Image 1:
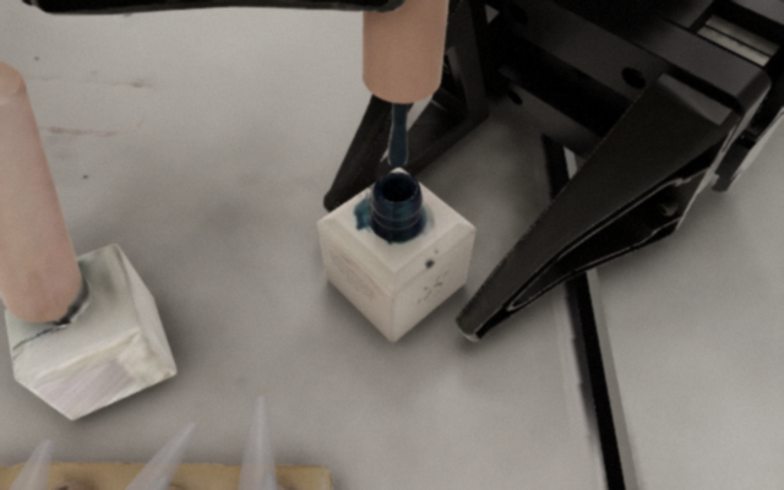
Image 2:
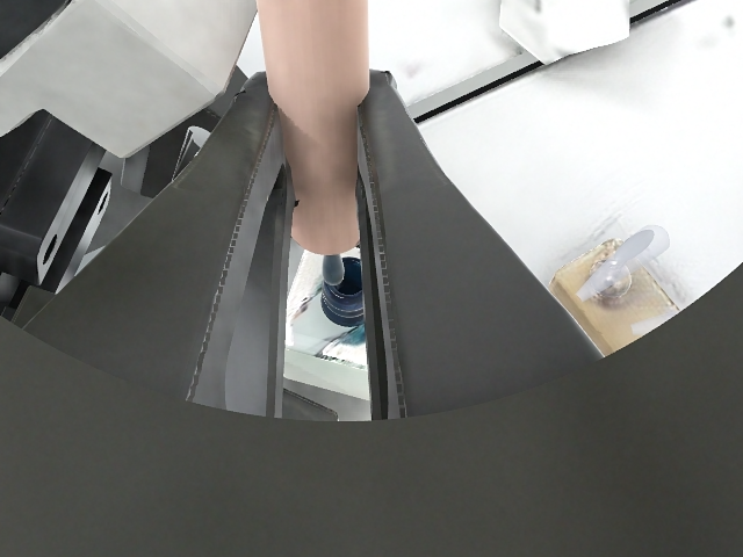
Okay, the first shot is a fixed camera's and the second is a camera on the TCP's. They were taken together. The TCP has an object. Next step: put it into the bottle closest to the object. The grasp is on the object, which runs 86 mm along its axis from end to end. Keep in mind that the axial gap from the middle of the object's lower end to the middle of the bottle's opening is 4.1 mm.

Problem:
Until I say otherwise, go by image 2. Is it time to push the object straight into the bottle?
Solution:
No. Move the object 3.4 mm right and 1.8 mm away from the camera. Then guide it straight in.
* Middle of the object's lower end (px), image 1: (397, 164)
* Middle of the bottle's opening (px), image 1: (397, 187)
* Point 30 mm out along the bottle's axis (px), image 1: (398, 85)
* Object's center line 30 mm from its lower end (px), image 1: (402, 56)
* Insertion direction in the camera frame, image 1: [0.00, 0.58, 0.81]
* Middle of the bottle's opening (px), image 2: (349, 278)
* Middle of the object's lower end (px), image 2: (333, 278)
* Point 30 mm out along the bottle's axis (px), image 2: (346, 210)
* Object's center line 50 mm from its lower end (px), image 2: (322, 136)
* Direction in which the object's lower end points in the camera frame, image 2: [-0.01, 0.44, 0.90]
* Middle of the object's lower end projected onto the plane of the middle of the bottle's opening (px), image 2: (334, 286)
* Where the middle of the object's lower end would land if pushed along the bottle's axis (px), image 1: (397, 175)

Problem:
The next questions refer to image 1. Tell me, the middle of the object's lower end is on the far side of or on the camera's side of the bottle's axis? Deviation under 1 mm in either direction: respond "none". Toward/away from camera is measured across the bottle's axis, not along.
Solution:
Far side

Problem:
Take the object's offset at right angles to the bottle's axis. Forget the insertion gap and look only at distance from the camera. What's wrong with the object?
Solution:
Too far from the camera.
